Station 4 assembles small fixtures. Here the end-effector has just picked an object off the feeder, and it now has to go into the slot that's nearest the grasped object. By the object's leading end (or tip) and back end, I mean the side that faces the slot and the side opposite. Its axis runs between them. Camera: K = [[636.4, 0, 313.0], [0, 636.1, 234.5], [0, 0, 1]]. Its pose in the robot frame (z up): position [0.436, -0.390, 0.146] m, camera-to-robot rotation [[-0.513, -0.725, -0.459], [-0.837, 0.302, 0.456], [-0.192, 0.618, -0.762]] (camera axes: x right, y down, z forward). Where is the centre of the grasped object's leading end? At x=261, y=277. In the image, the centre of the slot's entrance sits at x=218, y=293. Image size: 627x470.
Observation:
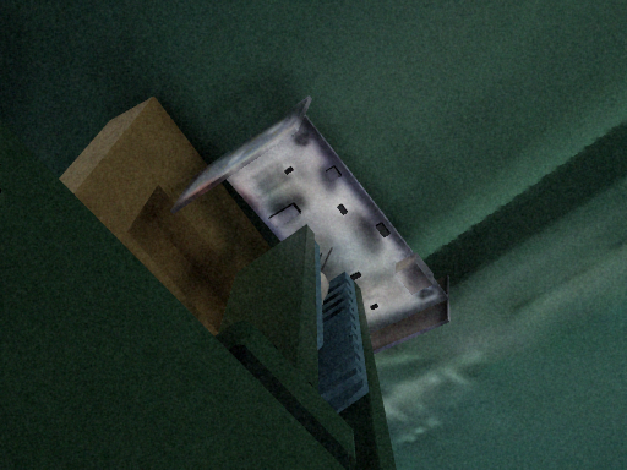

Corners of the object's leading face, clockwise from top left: x=194, y=174, x=334, y=330, x=325, y=375, x=170, y=210
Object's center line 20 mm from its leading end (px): x=313, y=248
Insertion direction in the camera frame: [-0.84, 0.30, 0.46]
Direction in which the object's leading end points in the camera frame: [-0.78, 0.44, 0.45]
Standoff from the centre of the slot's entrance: 13 mm
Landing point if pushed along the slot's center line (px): x=227, y=288
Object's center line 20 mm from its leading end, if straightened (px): x=317, y=258

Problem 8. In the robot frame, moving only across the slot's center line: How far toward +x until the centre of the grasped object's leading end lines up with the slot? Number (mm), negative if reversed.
2

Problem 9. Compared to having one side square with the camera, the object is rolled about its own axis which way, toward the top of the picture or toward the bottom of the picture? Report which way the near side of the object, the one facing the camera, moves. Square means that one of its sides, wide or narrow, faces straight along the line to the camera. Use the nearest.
Down

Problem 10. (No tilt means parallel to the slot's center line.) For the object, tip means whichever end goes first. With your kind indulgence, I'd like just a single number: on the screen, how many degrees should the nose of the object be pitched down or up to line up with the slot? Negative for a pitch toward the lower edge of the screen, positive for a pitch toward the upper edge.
+8°

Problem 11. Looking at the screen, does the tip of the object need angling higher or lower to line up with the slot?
Higher

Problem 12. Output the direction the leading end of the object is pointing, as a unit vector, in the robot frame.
[-0.13, 0.99, 0.08]

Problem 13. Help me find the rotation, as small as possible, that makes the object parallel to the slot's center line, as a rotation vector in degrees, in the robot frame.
[-4, 0, -7]

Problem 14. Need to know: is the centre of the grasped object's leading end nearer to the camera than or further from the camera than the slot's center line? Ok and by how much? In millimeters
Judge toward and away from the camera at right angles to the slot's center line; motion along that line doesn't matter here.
5 mm further

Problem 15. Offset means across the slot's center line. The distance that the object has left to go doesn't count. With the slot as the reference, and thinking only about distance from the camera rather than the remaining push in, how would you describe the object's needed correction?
Closer to the camera

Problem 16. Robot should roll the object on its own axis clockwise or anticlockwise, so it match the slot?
anticlockwise
